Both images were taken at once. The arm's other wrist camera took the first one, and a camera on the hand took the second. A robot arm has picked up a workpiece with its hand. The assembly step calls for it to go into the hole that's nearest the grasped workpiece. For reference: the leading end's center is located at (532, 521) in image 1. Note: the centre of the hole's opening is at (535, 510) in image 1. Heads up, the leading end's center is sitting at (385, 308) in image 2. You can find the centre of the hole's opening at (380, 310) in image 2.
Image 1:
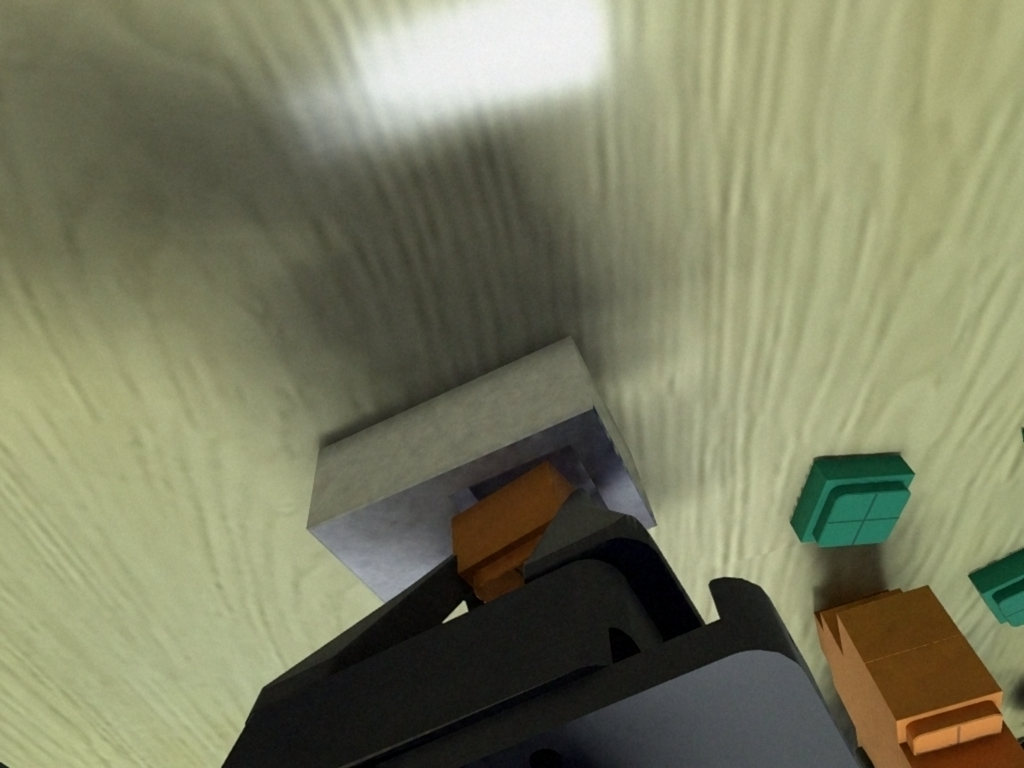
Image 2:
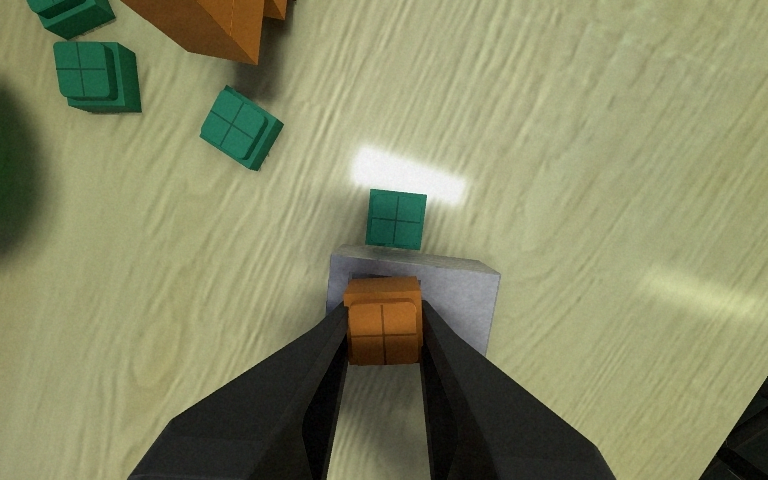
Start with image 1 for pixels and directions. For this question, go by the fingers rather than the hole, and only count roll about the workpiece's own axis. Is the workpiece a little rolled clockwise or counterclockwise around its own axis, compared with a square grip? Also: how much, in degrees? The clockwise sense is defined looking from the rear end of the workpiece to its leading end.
counterclockwise, 5 deg
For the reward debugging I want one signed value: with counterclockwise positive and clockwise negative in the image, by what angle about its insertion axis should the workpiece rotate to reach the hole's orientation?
-10°
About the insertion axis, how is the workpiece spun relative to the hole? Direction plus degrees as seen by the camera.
CCW 10°
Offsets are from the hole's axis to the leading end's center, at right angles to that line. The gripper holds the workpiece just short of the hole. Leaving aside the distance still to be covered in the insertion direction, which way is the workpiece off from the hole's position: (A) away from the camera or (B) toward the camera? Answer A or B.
A
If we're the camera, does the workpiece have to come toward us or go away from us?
toward us
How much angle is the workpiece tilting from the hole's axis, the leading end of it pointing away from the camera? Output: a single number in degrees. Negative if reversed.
2
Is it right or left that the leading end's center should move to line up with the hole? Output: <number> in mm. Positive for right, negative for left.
1
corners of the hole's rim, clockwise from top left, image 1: (447, 495), (570, 443), (617, 524), (505, 568)
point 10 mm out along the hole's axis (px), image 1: (541, 538)
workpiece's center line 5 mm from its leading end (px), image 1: (534, 535)
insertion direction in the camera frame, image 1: [-0.11, -0.60, 0.79]
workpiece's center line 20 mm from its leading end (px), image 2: (384, 330)
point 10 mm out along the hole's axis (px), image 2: (380, 319)
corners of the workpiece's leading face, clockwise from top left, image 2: (350, 279), (416, 276), (418, 337), (355, 339)
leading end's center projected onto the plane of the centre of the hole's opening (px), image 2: (385, 307)
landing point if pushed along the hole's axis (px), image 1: (531, 517)
